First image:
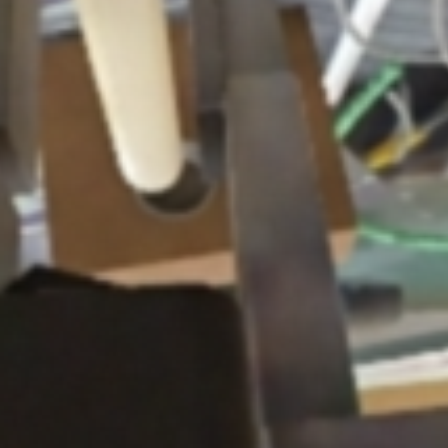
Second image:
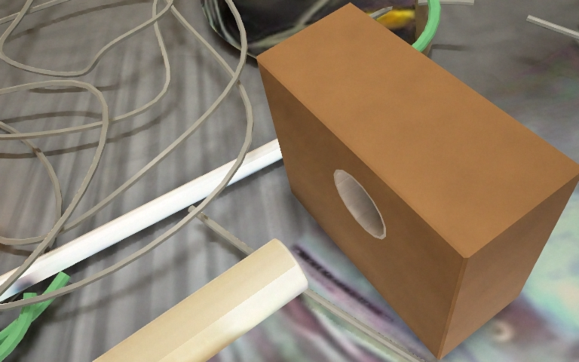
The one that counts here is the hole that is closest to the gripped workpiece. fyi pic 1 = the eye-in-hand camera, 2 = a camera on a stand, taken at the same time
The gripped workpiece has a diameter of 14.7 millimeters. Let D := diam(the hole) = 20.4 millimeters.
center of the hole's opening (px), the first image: (174, 178)
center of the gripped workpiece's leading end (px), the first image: (152, 163)
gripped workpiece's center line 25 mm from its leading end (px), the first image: (144, 124)
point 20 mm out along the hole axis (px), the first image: (170, 151)
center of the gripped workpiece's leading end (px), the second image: (292, 262)
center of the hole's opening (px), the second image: (359, 204)
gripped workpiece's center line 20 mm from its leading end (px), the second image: (224, 309)
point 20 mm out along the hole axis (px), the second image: (299, 245)
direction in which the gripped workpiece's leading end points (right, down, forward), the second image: [0.82, -0.53, 0.23]
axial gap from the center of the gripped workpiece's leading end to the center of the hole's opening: 24.8 mm
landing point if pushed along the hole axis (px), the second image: (370, 208)
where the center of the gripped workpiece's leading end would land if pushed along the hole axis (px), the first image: (158, 195)

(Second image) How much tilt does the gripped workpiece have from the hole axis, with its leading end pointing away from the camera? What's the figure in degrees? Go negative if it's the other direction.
0

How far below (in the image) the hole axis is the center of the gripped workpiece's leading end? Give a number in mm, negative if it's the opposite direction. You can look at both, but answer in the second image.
2.5

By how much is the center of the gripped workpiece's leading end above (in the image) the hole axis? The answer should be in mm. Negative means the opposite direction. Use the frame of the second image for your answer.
-2.5

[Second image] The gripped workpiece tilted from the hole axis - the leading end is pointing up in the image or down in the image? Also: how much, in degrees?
0°

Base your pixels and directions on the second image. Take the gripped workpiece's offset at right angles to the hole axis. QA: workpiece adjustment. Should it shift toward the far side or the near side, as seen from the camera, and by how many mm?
Far side, 6.0 mm

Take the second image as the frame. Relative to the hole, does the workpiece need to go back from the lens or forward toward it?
Back from the lens, 6.0 mm.

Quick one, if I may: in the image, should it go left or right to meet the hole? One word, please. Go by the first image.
right

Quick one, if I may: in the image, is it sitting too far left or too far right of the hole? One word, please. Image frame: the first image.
left
